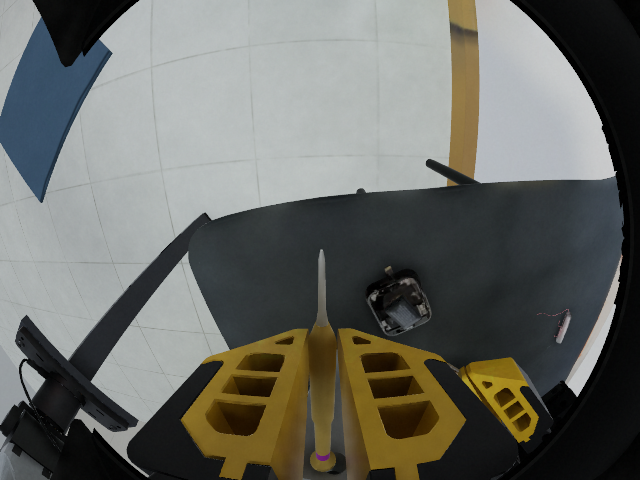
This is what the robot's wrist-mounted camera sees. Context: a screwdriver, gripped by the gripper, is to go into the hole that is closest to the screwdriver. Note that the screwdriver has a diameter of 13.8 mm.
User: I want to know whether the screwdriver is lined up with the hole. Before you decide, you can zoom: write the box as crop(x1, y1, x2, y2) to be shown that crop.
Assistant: crop(280, 380, 380, 480)
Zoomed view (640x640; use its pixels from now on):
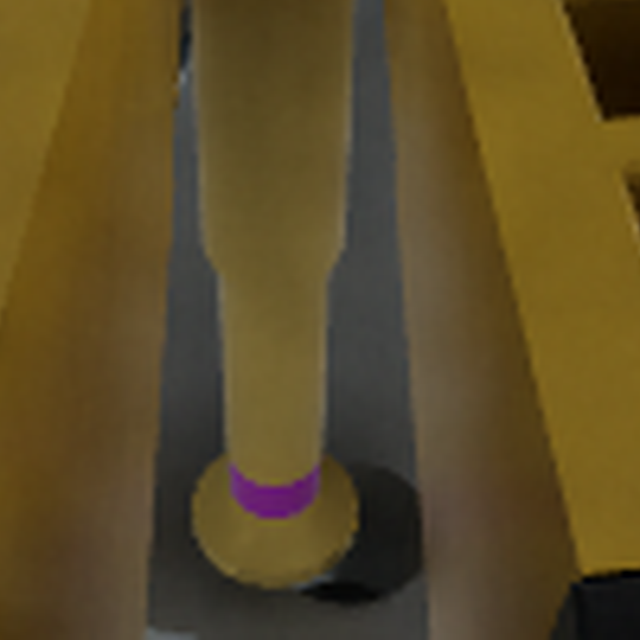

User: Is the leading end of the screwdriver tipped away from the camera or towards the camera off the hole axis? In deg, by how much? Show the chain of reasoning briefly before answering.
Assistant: Leading end at (275, 523)
50 mm back along its center line: (273, 228)
If it were straight, that would be at (271, 275)
The difference has a component of 47.8 px away from the camera
At about 12.44 px/mm, that's 47.8 / 12.44 = 3.8 mm
Its tail end leans asin(3.8 / 50) = 4° that way, so its leading end points towards the camera
=> towards, 4 degrees

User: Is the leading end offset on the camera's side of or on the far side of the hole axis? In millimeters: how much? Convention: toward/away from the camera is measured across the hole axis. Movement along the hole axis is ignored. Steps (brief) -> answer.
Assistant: Leading end at (275, 523), hole at (348, 532)
Gap along the axis ≈ 3.5 mm
Pushed straight in, it lands at (275, 536)
Its miss has a component of 5.1 px towards the camera
Scale that way ≈ 9.7 px/mm
Offset = 5.1 / 9.7 = 0.5 mm
=> camera's side, 0.5 mm

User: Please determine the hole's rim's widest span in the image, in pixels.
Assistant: 170 px

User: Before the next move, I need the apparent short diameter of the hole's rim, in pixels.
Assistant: 143 px

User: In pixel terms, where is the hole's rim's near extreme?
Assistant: (346, 605)

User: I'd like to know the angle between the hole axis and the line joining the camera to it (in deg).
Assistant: 20 degrees

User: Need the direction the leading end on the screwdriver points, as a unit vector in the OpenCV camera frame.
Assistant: [0.01, 0.94, 0.35]

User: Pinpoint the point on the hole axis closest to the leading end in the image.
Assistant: (349, 520)

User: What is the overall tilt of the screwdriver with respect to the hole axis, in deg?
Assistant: 4 degrees
